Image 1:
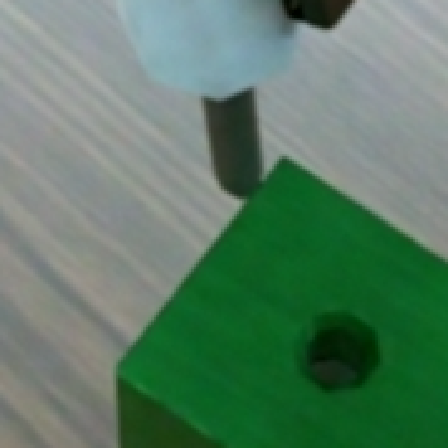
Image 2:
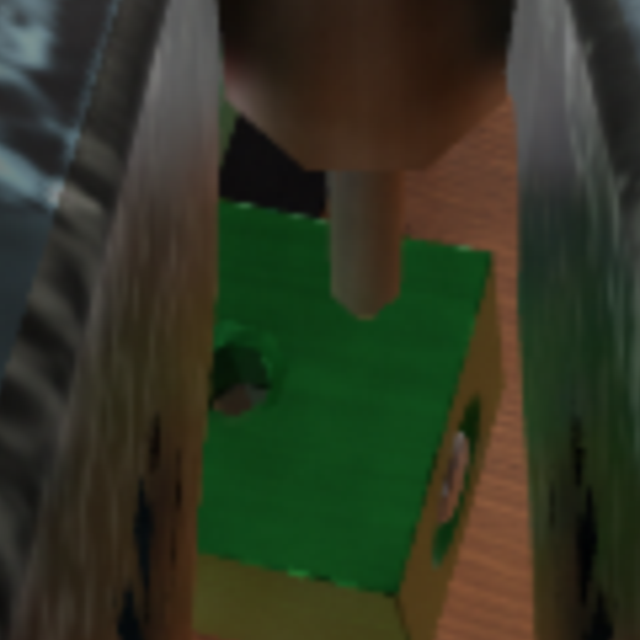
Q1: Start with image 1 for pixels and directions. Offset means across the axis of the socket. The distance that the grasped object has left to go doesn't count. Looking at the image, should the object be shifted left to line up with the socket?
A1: No
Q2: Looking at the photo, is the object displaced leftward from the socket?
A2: Yes
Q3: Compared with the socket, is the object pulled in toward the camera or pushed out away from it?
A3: Pushed out
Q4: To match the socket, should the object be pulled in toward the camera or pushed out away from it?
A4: Pulled in
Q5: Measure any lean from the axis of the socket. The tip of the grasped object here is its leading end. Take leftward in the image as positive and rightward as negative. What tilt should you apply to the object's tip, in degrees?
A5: 5°
